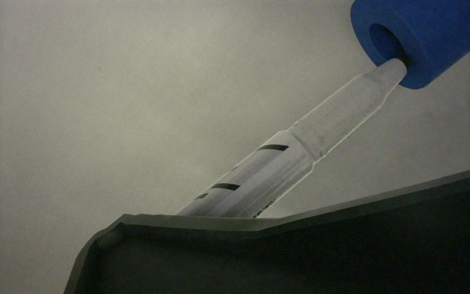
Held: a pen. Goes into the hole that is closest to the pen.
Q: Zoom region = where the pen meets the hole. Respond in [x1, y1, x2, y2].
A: [260, 0, 470, 210]
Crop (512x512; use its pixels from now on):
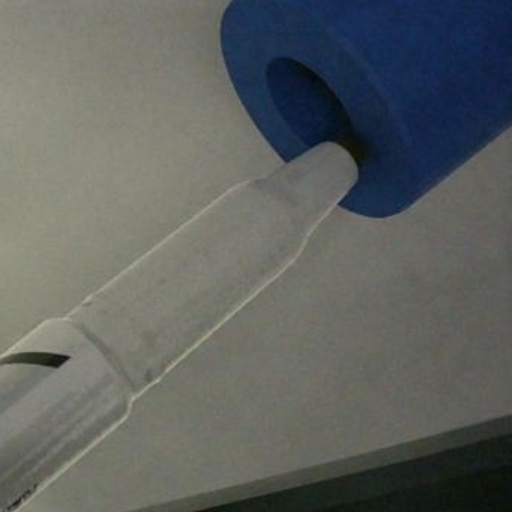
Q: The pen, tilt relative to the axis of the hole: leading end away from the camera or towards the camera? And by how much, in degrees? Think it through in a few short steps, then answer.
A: If it were straight, the pen would be seen about 65° from end-on
It's seen about 56° from end-on
Its rear end leans 65 - 56 = 9° towards the camera, so its leading end points away from the camera
Answer: 9° away
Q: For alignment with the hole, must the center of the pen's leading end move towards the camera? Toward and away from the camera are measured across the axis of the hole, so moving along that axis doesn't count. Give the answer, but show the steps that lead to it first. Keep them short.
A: Leading end at (358, 146), hole at (310, 110)
Gap along the axis ≈ 0.1 mm
Pushed straight in, it lands at (359, 145)
Its miss has a component of 16.0 px towards the camera
Scale that way ≈ 5.13 px/mm
Offset = 16.0 / 5.13 = 3.1 mm
Answer: no
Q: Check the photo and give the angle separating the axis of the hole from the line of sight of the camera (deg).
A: 65
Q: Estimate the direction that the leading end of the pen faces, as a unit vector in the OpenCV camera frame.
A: [0.76, -0.60, 0.23]
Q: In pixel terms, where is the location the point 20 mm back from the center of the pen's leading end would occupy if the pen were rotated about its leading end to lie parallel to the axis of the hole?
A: (178, 286)
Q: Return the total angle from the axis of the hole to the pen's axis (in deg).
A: 9
